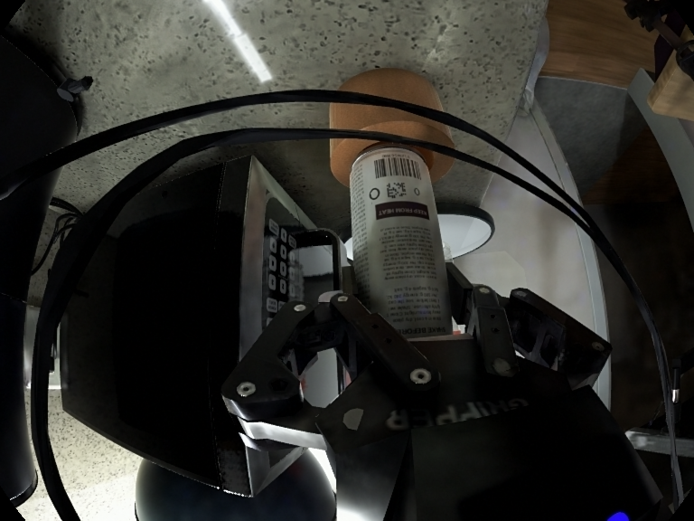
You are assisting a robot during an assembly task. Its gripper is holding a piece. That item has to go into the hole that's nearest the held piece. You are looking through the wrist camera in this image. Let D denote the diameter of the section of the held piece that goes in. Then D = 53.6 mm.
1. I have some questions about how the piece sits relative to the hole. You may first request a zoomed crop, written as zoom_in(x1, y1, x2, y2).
zoom_in(230, 110, 510, 390)
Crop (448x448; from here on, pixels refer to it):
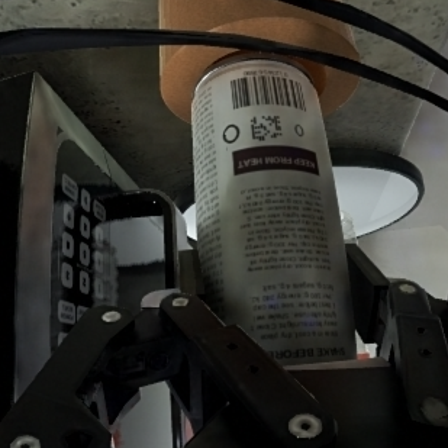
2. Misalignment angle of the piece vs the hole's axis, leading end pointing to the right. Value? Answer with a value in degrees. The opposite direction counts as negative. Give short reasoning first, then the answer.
Leading end at (253, 93)
50 mm back along its center line: (265, 198)
If it were straight, that would be at (266, 201)
The difference has a component of 0.4 px to the left
At about 2.61 px/mm, that's 0.4 / 2.61 = 0.2 mm
Its back end leans asin(0.2 / 50) = 0° that way
=> 0
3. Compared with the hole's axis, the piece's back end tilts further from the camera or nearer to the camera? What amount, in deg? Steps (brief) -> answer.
If it were straight, the piece would be seen about 56° from end-on
It's seen about 53° from end-on
Its back end leans 56 - 53 = 3° nearer to the camera, so its leading end points further from the camera
=> Nearer, 3 degrees
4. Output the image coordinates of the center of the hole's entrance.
(262, 87)
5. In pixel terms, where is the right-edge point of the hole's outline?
(327, 80)
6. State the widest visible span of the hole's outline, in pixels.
131 px
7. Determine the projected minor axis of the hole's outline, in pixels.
74 px
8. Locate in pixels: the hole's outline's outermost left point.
(197, 96)
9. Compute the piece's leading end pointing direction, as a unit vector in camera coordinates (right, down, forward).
[-0.03, -0.94, 0.33]
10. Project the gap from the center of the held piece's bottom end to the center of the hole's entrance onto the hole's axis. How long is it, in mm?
2.4 mm
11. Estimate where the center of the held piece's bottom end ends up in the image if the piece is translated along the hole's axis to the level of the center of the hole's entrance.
(252, 88)
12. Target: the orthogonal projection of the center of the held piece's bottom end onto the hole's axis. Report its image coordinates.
(263, 91)
